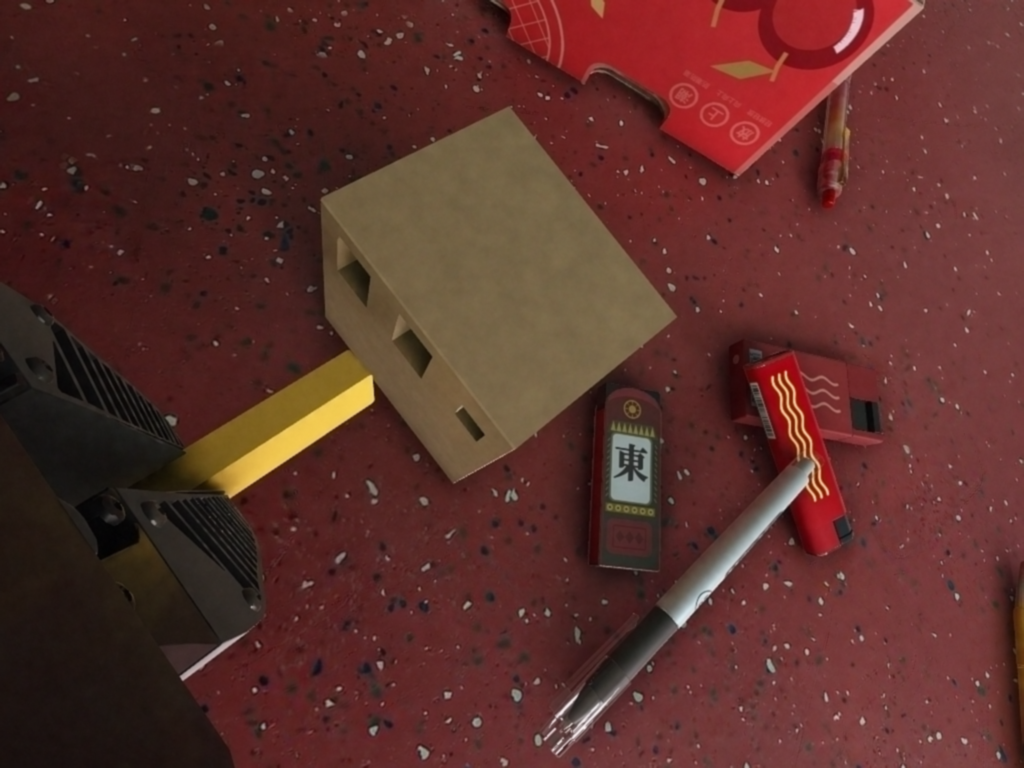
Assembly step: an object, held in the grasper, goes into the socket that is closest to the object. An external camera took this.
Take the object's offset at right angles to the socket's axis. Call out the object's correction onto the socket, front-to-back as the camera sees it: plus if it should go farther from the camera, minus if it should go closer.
+1.6 mm
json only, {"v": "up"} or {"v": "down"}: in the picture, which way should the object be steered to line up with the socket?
{"v": "down"}
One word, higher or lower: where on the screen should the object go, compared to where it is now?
lower
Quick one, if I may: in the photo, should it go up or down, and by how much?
Down, 0.7 mm
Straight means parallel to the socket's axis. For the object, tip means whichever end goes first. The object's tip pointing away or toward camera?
away
